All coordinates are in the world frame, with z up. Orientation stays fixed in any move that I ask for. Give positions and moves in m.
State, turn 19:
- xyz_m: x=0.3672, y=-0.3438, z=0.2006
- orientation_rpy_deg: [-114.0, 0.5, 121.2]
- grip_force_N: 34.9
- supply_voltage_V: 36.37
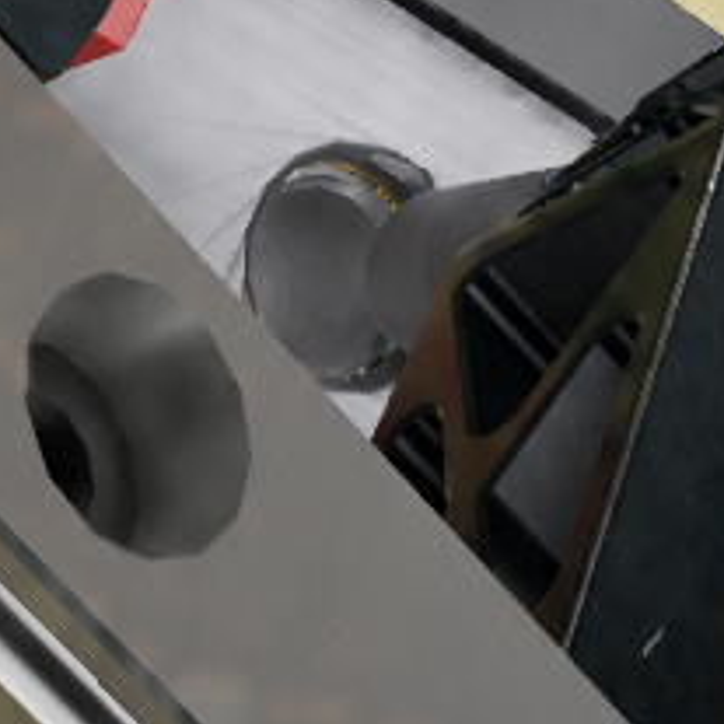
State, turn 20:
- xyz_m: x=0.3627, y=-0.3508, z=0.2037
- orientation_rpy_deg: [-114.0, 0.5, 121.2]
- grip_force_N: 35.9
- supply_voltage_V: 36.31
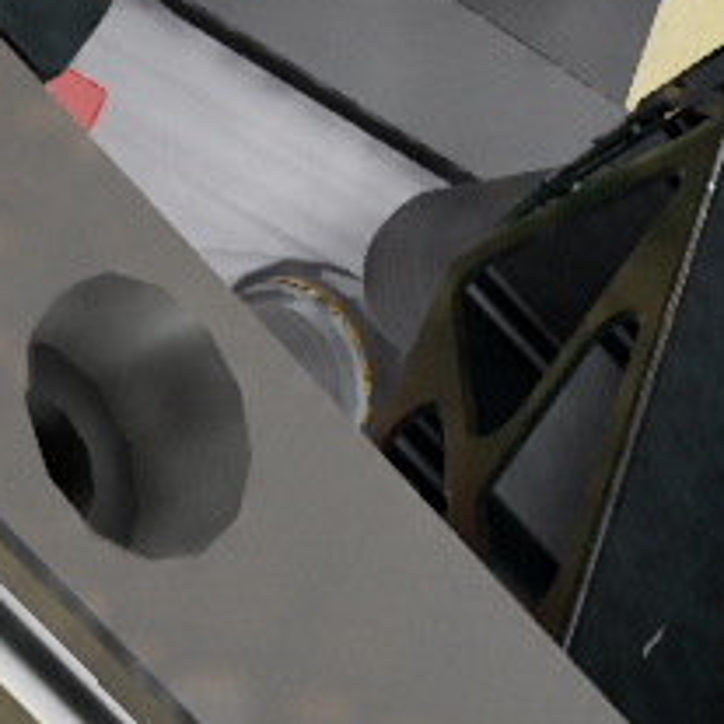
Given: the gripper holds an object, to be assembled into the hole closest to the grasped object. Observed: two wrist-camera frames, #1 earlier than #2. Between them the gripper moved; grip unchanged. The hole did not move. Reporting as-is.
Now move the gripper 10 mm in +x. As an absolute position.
x=0.3727, y=-0.3508, z=0.2037
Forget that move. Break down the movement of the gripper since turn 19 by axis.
x=-0.0045, y=-0.0070, z=0.0031
